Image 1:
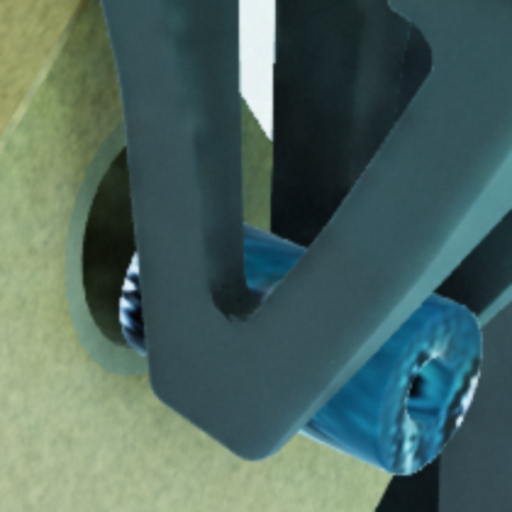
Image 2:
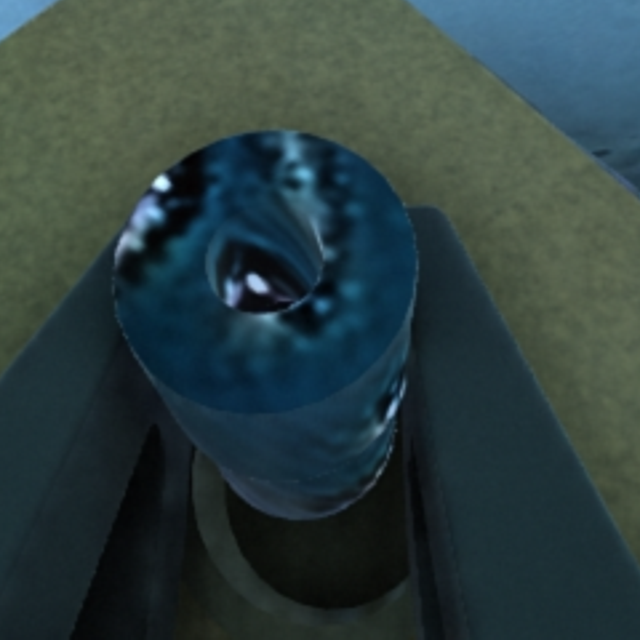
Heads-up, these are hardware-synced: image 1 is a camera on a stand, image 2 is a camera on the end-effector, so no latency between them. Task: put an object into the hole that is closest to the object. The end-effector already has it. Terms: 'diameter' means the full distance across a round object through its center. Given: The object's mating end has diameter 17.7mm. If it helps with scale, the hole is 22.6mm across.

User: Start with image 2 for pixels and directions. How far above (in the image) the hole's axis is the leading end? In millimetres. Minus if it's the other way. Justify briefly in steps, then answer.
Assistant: Leading end at (303, 418), hole at (320, 471)
Gap along the axis ≈ 1.4 mm
Pushed straight in, it lands at (304, 420)
Its miss has a component of 51.8 px toward the top of the picture
Scale that way ≈ 12.29 px/mm
Offset = 51.8 / 12.29 = 4.2 mm
Final answer: +4.2
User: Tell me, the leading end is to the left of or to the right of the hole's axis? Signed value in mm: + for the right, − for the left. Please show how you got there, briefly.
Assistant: Leading end at (303, 418), hole at (320, 471)
Gap along the axis ≈ 1.4 mm
Pushed straight in, it lands at (304, 420)
Its miss has a component of 16.7 px to the left
Scale that way ≈ 11.24 px/mm
Offset = 16.7 / 11.24 = 1.5 mm
Final answer: -1.5
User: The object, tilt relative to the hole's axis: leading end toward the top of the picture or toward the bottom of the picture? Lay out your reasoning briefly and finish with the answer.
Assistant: Leading end at (303, 418)
30 mm back along its center line: (268, 273)
If it were straight, that would be at (256, 359)
The difference has a component of 87.2 px toward the top of the picture
At about 17.1 px/mm, that's 87.2 / 17.1 = 5.1 mm
Its tail end leans asin(5.1 / 30) = 10° that way, so its leading end points toward the bottom of the picture
Final answer: down
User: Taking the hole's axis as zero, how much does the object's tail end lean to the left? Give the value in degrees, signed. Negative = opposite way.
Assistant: -1
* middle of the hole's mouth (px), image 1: (149, 238)
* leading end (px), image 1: (169, 278)
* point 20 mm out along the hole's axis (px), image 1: (312, 272)
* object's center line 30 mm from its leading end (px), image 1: (408, 381)
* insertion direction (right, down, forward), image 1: [-0.77, -0.17, 0.62]
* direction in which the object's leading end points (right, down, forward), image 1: [-0.74, -0.34, 0.58]
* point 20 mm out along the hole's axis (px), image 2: (299, 454)
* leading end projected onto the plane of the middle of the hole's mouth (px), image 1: (157, 275)
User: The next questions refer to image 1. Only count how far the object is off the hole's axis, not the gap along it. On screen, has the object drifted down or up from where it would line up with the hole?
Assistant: Down
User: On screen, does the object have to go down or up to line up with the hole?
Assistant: Up
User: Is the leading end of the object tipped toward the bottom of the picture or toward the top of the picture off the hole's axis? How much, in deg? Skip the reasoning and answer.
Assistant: up, 10°
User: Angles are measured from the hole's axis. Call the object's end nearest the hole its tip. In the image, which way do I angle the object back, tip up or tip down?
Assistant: Tip down
